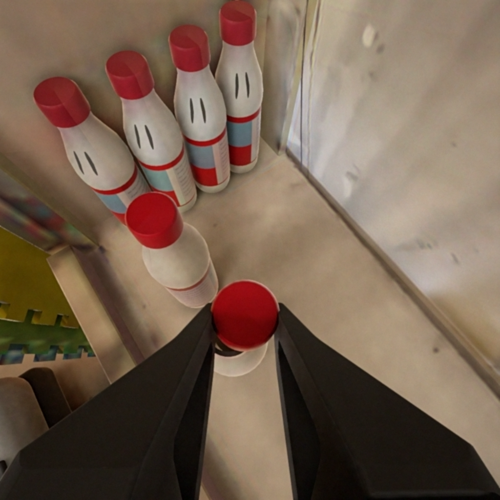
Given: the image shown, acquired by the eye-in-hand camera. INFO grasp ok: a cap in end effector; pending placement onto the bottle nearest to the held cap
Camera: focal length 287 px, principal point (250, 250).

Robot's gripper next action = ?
Move the cap 6 mm to the left and 4 mm toward the bottom of the picture. Then guide it straight on.
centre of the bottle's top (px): (229, 329)
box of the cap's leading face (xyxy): [213, 286, 276, 351]
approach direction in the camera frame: [-0.02, 0.36, 0.93]
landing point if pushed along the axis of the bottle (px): (244, 319)
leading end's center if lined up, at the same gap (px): (228, 328)
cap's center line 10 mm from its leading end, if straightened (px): (245, 314)
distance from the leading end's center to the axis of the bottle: 8 mm
